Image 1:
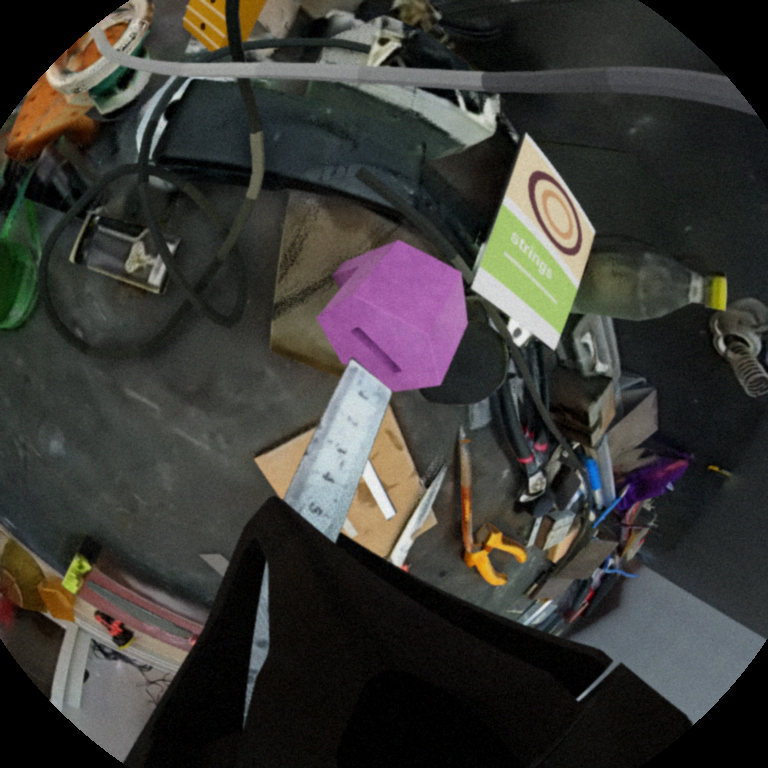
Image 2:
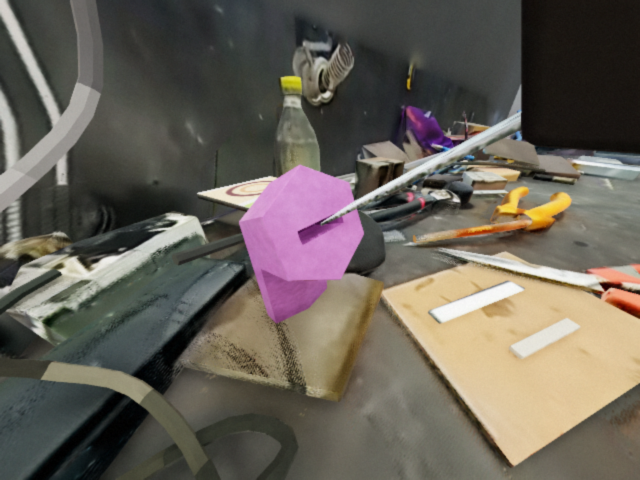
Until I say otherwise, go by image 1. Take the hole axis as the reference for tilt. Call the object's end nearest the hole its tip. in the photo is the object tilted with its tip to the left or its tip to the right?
left
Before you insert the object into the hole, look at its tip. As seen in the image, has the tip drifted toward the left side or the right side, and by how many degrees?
The left side, 6 degrees
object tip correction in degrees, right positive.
6
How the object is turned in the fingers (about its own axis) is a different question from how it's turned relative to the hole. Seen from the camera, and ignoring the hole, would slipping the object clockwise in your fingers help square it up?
Yes
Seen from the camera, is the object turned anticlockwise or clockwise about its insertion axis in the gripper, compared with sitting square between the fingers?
Anticlockwise
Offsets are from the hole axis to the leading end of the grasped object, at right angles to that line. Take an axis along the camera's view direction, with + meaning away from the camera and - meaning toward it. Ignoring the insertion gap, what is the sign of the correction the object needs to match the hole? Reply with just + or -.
+
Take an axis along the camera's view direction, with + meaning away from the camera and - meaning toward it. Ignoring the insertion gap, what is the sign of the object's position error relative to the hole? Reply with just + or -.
-
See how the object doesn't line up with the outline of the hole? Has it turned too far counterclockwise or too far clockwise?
counterclockwise
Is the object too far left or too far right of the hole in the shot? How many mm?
Right, 3.1 mm
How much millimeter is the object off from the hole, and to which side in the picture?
3.1 mm to the right
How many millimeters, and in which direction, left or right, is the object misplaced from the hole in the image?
3.1 mm, right
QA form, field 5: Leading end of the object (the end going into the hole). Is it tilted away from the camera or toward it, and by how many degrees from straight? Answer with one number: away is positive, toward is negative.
11°
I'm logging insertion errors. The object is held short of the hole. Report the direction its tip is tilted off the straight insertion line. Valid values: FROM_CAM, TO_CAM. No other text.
FROM_CAM
